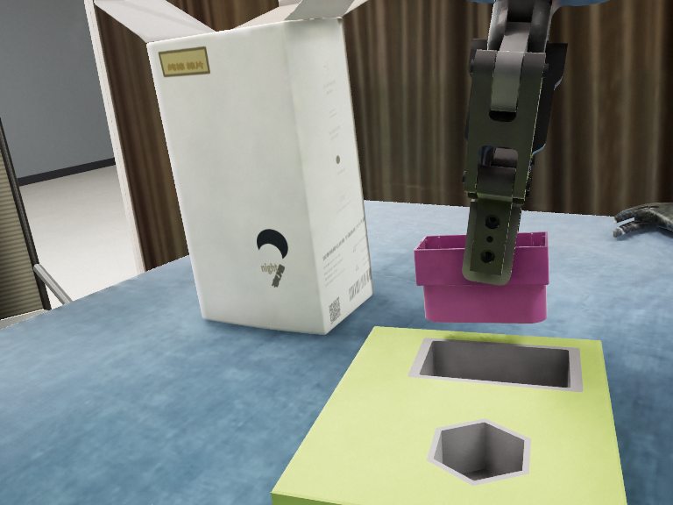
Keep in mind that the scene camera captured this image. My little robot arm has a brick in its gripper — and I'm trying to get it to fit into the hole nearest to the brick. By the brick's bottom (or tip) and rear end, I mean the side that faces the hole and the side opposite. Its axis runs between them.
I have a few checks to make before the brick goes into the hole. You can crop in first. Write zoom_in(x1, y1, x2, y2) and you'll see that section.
zoom_in(310, 200, 580, 470)
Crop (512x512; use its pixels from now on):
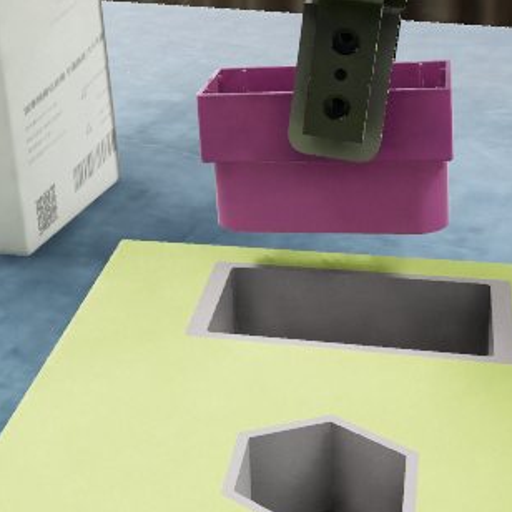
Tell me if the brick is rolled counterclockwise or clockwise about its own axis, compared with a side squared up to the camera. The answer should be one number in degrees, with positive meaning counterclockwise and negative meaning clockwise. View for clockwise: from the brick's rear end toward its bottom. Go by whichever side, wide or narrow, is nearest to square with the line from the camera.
-6
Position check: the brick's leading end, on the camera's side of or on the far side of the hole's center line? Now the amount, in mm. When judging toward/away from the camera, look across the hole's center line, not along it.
17 mm to the far side
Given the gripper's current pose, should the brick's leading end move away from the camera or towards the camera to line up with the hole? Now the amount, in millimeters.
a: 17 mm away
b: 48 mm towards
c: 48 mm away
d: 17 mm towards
d
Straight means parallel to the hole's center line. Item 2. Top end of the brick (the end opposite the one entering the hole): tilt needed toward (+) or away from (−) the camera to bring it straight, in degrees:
4°
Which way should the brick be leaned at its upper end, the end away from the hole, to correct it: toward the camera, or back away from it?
Toward the camera
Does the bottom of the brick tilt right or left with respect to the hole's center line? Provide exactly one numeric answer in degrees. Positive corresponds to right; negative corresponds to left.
+2
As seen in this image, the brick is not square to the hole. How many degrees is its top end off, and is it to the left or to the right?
2 degrees, to the left
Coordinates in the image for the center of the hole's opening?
[350, 307]
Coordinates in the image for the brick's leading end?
[332, 215]
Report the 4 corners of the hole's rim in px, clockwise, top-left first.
[232, 266], [490, 284], [494, 357], [205, 331]
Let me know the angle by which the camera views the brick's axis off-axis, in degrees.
70
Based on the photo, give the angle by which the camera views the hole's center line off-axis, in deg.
62
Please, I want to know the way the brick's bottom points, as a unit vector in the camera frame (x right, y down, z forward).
[0.11, 0.97, 0.23]
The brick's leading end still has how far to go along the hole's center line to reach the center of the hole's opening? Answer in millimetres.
18 mm
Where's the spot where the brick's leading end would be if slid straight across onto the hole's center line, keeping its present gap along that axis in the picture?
[350, 243]
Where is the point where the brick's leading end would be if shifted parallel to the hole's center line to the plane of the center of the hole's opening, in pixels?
[333, 276]
